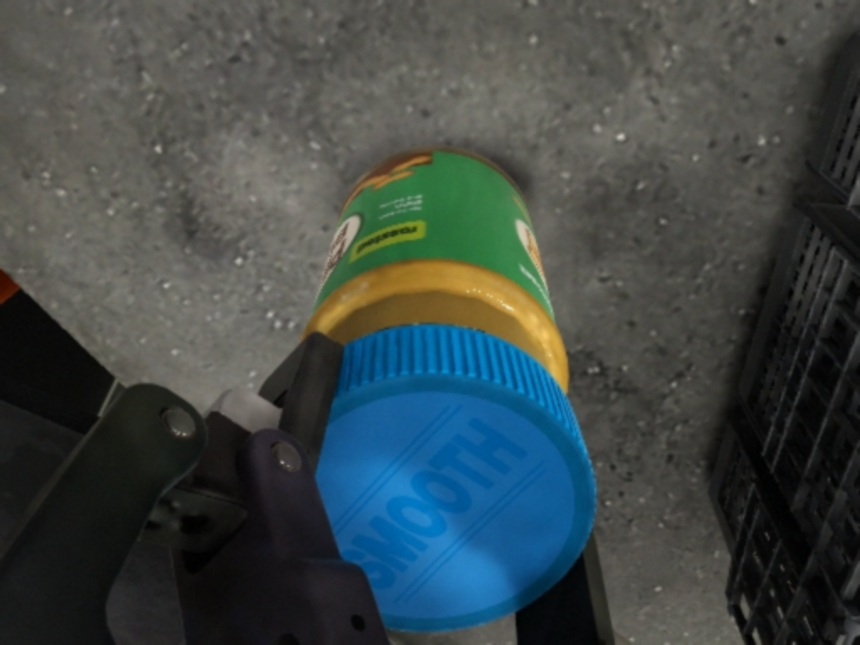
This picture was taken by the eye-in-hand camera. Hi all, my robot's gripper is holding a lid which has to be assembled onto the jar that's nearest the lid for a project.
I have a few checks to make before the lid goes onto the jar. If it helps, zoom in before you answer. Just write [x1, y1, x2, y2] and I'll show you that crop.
[200, 205, 640, 645]
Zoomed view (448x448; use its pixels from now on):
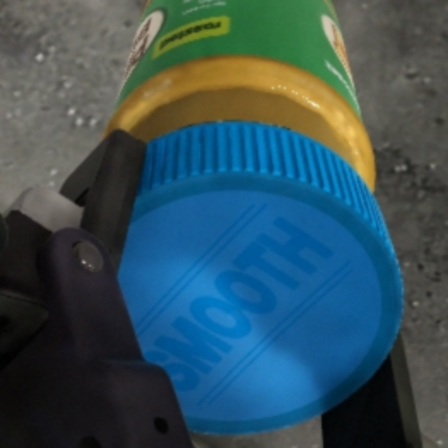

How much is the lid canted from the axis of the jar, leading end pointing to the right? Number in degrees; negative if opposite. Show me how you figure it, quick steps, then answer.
Leading end at (232, 256)
20 mm back along its center line: (234, 314)
If it were straight, that would be at (230, 318)
The difference has a component of 3.9 px to the right
At about 4.74 px/mm, that's 3.9 / 4.74 = 0.8 mm
Its tail end leans asin(0.8 / 20) = 2° that way, so its leading end points to the left
Final answer: -2

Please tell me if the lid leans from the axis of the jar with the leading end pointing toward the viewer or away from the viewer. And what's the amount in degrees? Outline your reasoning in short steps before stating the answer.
If it were straight, the lid would be seen about 40° from end-on
It's seen about 37° from end-on
Its tail end leans 40 - 37 = 3° toward the viewer, so its leading end points away from the viewer
Final answer: away, 3°

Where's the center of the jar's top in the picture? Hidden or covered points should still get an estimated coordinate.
(234, 237)

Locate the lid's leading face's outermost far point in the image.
(229, 370)

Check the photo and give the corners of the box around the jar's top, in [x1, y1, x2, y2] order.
[98, 119, 372, 336]

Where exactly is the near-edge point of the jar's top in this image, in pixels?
(237, 118)

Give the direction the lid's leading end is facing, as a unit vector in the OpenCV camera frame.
[-0.03, -0.46, 0.89]

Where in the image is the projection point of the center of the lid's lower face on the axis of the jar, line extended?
(233, 257)

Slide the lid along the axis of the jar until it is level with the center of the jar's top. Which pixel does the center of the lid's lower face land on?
(232, 236)
